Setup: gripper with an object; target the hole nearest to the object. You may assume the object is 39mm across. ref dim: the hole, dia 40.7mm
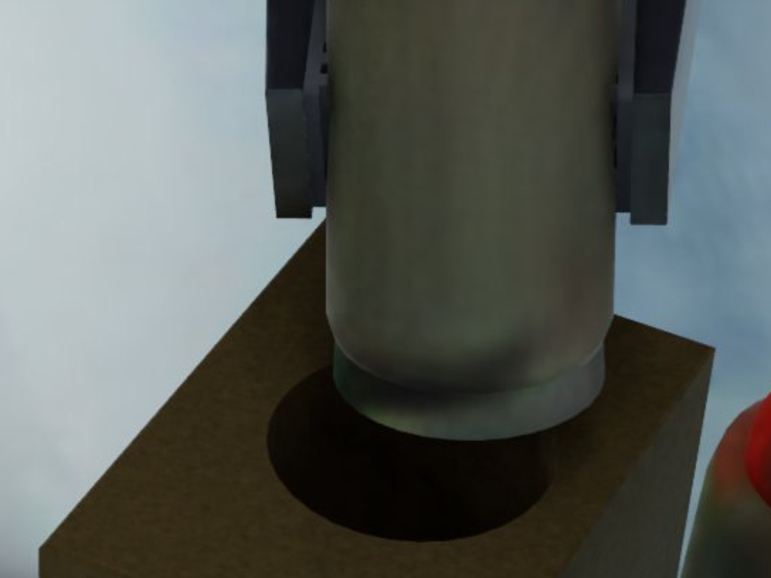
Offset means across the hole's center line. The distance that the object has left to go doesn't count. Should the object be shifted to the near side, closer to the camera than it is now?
Yes
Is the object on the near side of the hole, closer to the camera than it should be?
No
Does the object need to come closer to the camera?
Yes.
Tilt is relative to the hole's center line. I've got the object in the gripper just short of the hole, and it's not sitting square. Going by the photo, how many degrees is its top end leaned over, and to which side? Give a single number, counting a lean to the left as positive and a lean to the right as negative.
4°
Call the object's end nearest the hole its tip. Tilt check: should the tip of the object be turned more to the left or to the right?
left
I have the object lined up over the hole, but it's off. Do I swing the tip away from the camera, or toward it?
Away from the camera.
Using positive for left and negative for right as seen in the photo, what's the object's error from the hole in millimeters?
-6.8 mm
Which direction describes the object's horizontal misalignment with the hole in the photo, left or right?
Right
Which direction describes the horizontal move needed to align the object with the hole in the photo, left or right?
Left
